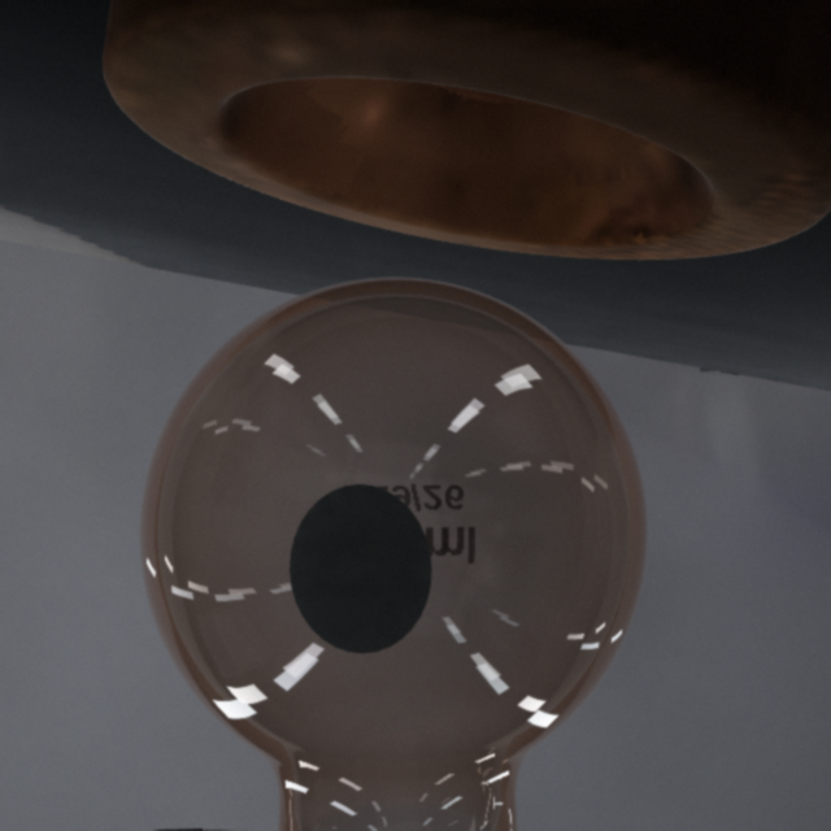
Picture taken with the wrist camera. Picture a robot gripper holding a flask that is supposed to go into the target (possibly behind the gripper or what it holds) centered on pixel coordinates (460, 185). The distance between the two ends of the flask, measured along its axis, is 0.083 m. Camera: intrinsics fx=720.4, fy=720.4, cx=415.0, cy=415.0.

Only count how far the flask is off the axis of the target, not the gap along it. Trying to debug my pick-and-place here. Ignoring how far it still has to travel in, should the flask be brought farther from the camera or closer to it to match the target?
Farther
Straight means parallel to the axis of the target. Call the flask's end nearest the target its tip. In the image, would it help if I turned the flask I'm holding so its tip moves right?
Yes
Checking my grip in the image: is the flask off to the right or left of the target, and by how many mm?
Left, 5.4 mm
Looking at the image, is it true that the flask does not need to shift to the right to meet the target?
No
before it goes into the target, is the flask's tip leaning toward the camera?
no
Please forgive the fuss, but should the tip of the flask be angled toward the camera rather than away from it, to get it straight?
Yes
